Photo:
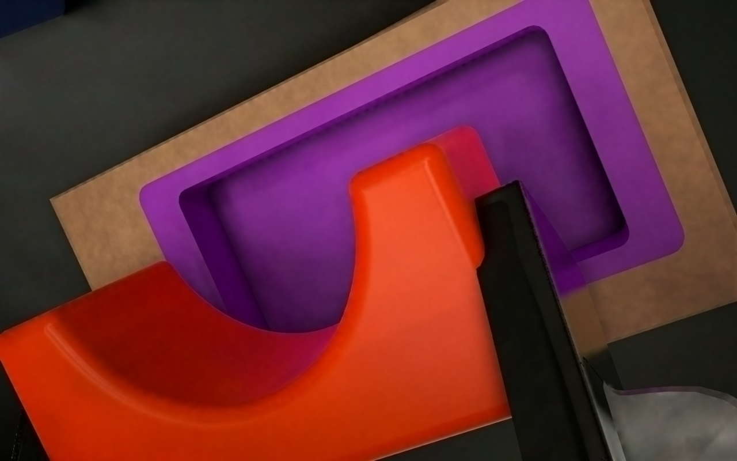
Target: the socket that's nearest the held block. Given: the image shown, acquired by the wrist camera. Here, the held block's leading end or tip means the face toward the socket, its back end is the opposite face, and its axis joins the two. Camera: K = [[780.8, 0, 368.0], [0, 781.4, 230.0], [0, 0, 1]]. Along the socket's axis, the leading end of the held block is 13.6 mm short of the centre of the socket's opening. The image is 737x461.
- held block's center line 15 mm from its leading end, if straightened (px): [286, 329]

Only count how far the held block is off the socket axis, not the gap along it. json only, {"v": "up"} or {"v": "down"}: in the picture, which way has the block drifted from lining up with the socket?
{"v": "down"}

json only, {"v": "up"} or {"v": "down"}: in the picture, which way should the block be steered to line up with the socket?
{"v": "up"}
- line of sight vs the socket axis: 17°
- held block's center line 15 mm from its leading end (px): [286, 330]

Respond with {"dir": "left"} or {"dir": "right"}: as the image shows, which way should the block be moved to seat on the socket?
{"dir": "right"}

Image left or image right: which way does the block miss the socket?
Image left

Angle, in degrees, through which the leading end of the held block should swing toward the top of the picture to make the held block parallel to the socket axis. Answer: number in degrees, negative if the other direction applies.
-1
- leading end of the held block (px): [323, 298]
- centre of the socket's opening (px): [387, 216]
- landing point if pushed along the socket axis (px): [350, 276]
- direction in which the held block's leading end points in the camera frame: [0.26, -0.20, 0.95]
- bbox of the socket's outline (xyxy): [174, 19, 634, 379]
